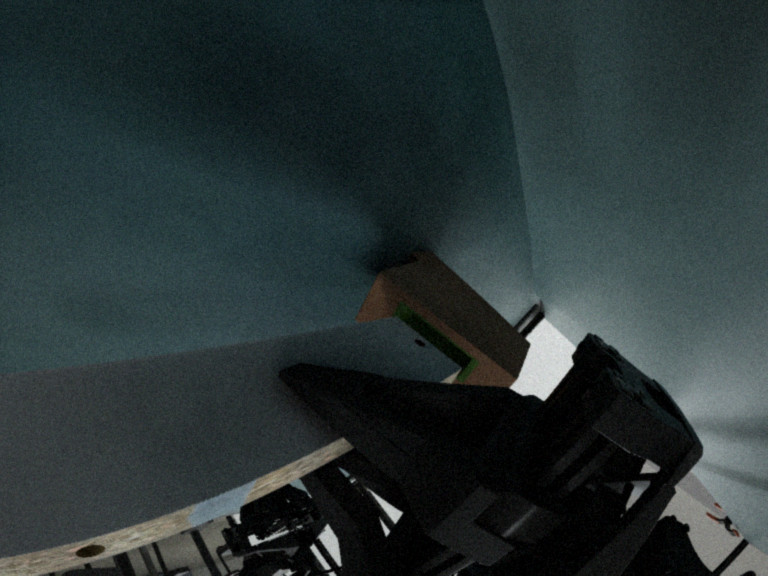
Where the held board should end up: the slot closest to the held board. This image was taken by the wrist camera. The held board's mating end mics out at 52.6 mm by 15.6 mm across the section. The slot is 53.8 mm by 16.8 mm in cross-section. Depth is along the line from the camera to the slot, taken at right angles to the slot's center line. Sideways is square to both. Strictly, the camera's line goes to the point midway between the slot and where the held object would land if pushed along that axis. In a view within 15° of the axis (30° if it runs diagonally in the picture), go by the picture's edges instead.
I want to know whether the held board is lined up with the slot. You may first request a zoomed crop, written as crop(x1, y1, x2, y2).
crop(20, 116, 480, 576)
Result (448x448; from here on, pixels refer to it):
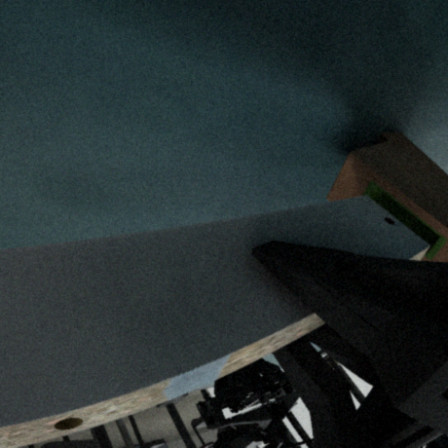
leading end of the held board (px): (391, 229)
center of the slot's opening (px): (401, 220)
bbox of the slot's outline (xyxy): [364, 185, 440, 254]
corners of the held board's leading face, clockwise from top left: (366, 194), (430, 245), (417, 264), (356, 213)
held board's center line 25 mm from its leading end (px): (370, 237)
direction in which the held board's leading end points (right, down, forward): [0.58, -0.03, 0.82]
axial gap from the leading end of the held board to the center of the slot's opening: 13.2 mm
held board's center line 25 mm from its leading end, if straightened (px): (372, 244)
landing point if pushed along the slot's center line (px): (400, 222)
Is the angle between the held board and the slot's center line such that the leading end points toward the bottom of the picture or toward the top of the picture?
down
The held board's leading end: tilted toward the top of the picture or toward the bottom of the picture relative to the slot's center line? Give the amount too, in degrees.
9 degrees down
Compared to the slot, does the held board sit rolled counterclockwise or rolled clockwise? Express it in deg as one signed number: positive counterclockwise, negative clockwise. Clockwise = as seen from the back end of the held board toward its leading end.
4
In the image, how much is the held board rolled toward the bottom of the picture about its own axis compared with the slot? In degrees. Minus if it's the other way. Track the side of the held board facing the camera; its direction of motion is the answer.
-4
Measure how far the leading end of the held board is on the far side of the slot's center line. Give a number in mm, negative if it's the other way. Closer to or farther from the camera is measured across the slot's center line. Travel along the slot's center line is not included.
1.6
